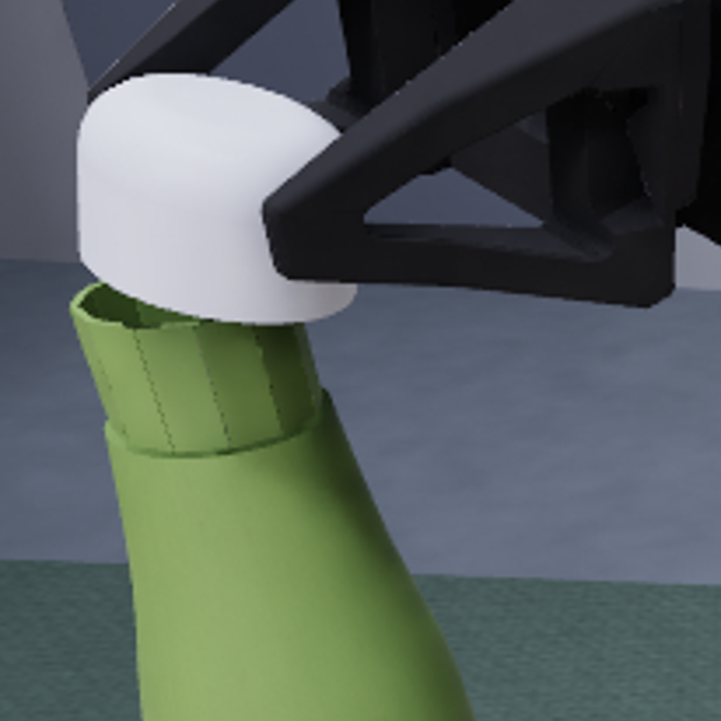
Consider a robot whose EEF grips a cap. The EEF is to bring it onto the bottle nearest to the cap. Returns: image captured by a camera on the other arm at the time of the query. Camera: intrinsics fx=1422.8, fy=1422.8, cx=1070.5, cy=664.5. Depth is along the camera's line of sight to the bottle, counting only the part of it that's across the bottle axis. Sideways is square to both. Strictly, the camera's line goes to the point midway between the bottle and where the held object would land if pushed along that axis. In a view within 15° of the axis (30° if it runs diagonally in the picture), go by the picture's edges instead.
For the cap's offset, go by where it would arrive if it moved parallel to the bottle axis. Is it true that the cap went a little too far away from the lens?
No
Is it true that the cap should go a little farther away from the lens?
Yes
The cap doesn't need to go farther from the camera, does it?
Yes, it does.
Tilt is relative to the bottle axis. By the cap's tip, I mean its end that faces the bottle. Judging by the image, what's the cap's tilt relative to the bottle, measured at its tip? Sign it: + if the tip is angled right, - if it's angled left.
-15°
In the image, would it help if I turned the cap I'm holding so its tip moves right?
Yes
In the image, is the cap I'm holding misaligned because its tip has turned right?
No
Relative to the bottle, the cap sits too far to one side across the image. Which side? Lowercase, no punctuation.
right
